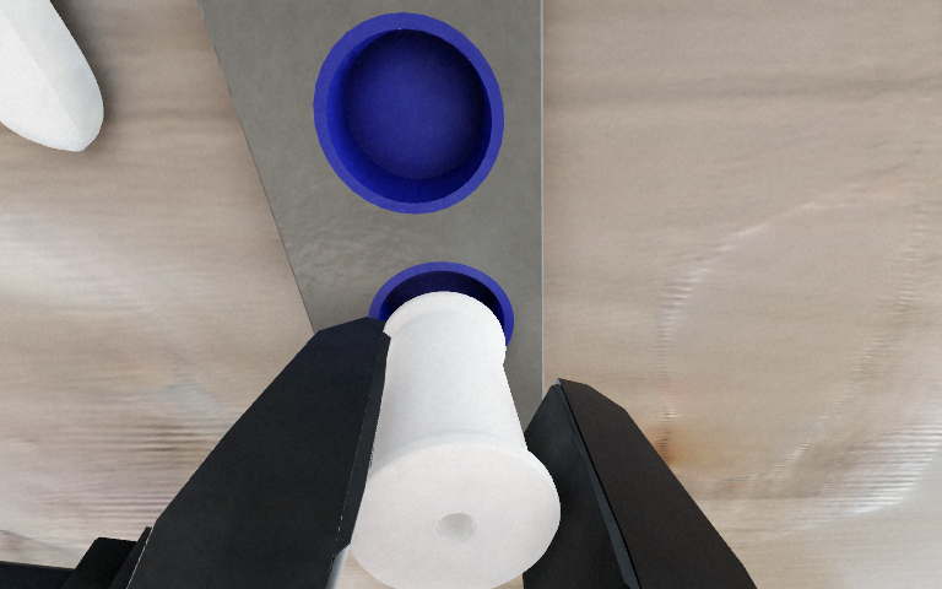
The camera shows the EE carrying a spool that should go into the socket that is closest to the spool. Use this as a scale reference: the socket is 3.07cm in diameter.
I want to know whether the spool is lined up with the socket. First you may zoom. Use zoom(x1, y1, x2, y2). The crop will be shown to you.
zoom(310, 139, 760, 589)
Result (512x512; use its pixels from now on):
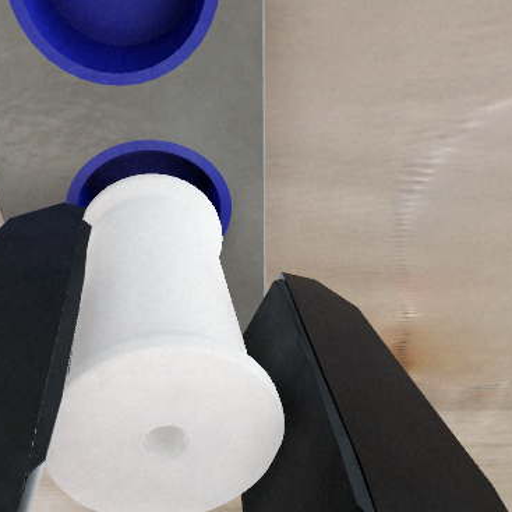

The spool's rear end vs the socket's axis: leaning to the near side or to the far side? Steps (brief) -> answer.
If it were straight, the spool would be seen about 39° from end-on
It's seen about 31° from end-on
Its rear end leans 39 - 31 = 8° to the near side, so its leading end points to the far side
Final answer: Near side

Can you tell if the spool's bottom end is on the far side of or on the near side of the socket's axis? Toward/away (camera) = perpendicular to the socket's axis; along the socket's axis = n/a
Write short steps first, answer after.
Leading end at (150, 238), socket at (149, 213)
Gap along the axis ≈ 3.5 mm
Pushed straight in, it lands at (150, 228)
Its miss has a component of 14.8 px to the far side
Scale that way ≈ 3.73 px/mm
Offset = 14.8 / 3.73 = 4.0 mm
Final answer: Far side

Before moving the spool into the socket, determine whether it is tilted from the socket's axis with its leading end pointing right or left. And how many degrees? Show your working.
Leading end at (150, 238)
30 mm back along its center line: (157, 335)
If it were straight, that would be at (149, 355)
The difference has a component of 7.5 px right
At about 6.3 px/mm, that's 7.5 / 6.3 = 1.2 mm
Its rear end leans asin(1.2 / 30) = 2° that way, so its leading end points left
Final answer: Left, 2 degrees
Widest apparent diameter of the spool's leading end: 142 px
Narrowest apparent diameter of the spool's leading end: 122 px
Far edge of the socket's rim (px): (149, 267)
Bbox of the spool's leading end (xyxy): [78, 173, 220, 296]
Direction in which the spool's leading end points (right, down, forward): [-0.10, -0.40, 0.91]
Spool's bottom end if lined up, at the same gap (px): (149, 223)
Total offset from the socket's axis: 4.0 mm
